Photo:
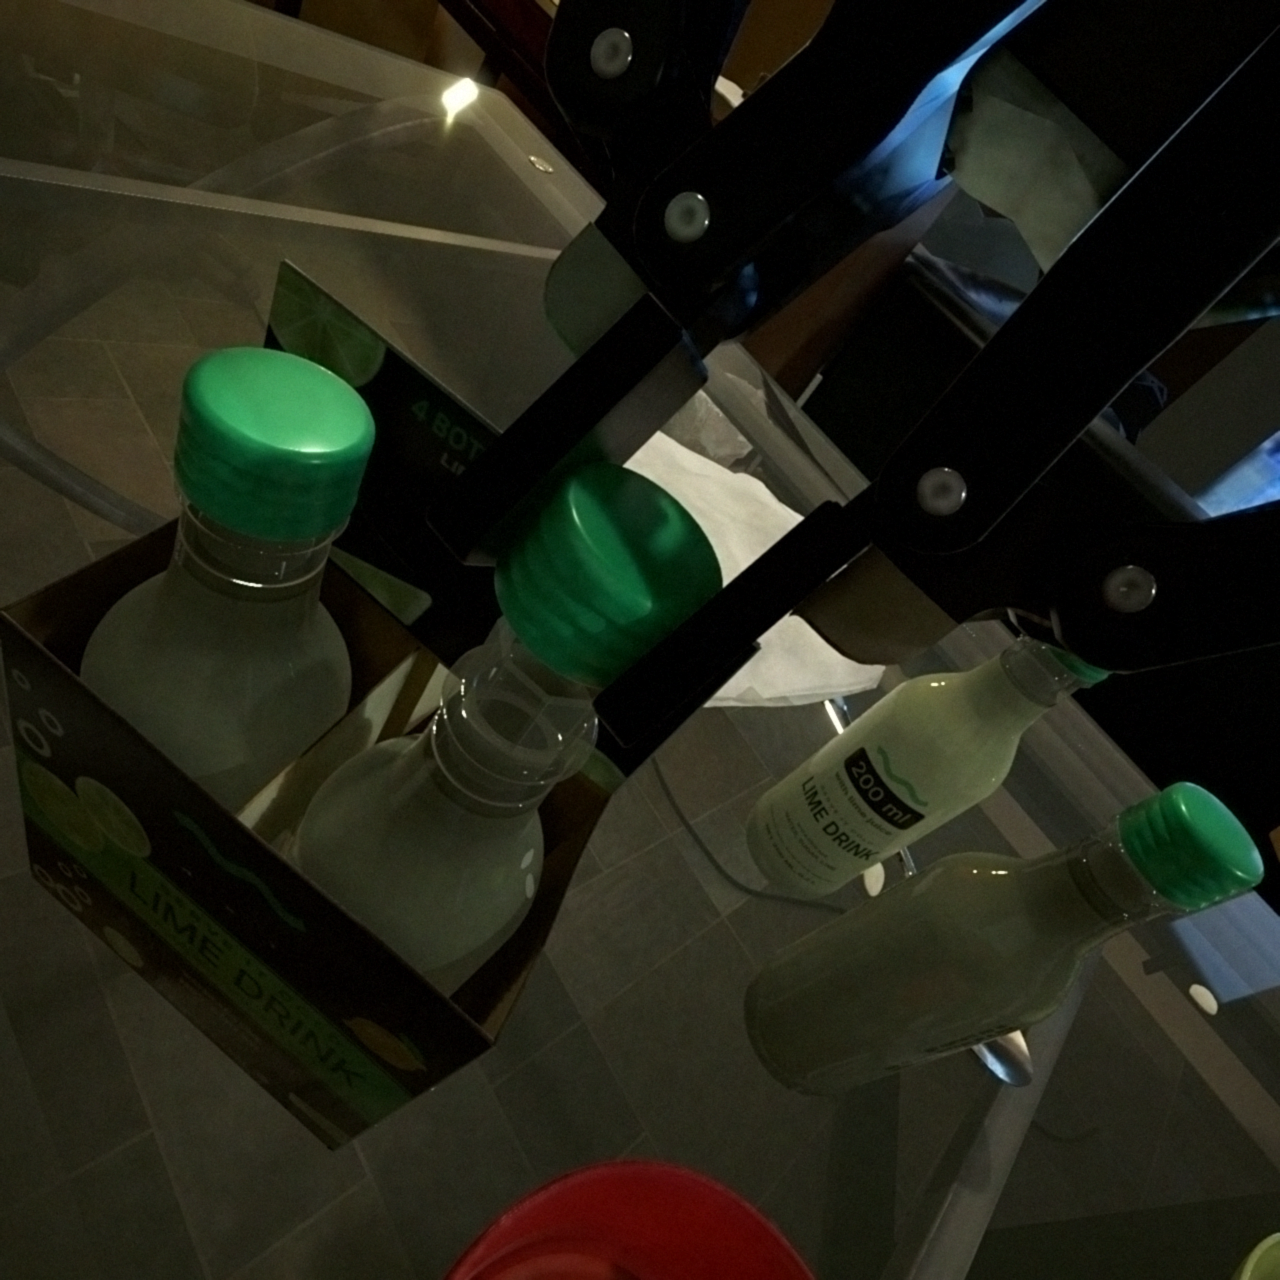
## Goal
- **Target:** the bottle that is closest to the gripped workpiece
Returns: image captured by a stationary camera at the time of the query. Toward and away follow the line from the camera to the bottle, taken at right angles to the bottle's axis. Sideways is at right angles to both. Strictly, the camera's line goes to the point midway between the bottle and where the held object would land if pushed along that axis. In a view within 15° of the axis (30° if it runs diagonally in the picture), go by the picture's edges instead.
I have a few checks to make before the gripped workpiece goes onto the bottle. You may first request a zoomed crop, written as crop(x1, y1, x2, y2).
crop(420, 500, 700, 780)
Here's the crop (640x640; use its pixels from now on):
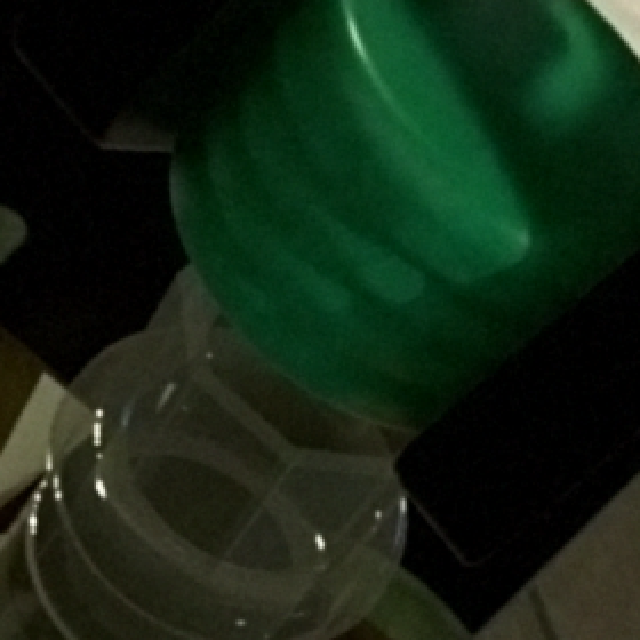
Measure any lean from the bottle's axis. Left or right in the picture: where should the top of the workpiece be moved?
Left
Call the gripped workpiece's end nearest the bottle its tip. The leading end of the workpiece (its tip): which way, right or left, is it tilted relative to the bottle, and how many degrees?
Left, 7°
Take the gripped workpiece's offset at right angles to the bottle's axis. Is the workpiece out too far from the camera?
No
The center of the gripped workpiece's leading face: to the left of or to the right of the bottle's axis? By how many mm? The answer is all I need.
left, 1.5 mm
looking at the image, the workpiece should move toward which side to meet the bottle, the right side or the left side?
the right side
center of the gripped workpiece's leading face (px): [358, 255]
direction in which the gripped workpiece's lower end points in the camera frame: [-0.58, 0.56, 0.60]
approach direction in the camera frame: [-0.47, 0.60, 0.64]
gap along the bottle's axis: 8.3 mm
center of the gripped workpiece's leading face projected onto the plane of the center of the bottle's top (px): [303, 338]
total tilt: 7 deg
